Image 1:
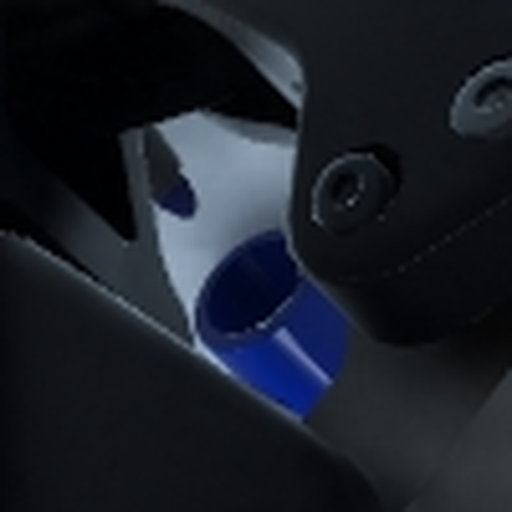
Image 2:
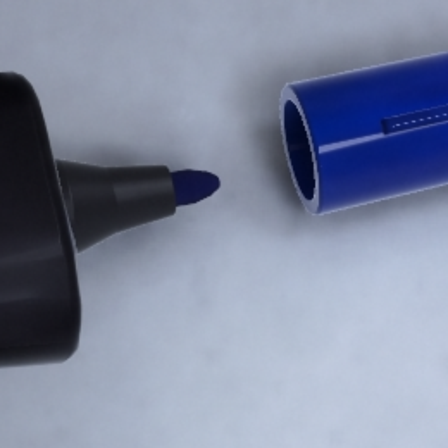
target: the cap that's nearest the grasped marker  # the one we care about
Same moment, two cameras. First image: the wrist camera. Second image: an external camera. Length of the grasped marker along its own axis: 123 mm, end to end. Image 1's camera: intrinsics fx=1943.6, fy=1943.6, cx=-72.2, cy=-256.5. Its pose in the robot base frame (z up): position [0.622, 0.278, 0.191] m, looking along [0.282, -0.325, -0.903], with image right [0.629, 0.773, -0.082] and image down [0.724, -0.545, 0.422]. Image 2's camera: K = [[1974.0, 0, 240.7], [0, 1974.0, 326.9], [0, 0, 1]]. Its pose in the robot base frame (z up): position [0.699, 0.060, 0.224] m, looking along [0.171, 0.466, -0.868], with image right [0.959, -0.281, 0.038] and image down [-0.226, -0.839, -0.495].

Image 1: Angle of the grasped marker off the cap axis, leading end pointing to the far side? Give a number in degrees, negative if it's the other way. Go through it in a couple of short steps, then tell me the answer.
Leading end at [193, 214]
10 mm back along its center line: [142, 161]
If it were straight, that would be at [142, 157]
The difference has a component of 3.4 px to the near side
At about 4.4 px/mm, that's 3.4 / 4.4 = 0.8 mm
Its back end leans asin(0.8 / 10) = 5° that way, so its leading end points to the far side
Final answer: 5
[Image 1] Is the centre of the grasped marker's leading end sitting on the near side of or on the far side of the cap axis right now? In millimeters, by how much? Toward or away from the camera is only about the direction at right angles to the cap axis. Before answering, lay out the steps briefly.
Image 1: leading end at [193, 214], cap at [253, 286]
Image 2: leading end at [220, 181], cap at [299, 150]
Let g be the gap along the axis, d the offset away from image 1's camera, and s the offset to the right in image 1
s ≈ 0.4 mm
In image 1 it looks 10.4 mm out along the axis: 0.83 g + 0.56 d = 10.4
In image 2 it looks 1.8 mm across the axis (down is positive): 0.83 d - 0.55 s = 1.8
Solving: g = 10.9 mm, d = 2.4 mm
Final answer: 2.4 mm to the far side
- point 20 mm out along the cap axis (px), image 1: [151, 173]
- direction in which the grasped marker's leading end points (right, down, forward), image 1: [0.63, 0.69, 0.36]
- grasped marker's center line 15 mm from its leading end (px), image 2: [109, 200]
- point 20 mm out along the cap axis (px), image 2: [152, 182]
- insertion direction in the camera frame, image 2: [0.96, -0.23, 0.17]
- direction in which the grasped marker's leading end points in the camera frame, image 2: [0.95, -0.18, 0.24]
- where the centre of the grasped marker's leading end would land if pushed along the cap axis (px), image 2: [299, 163]
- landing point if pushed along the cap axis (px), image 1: [248, 275]
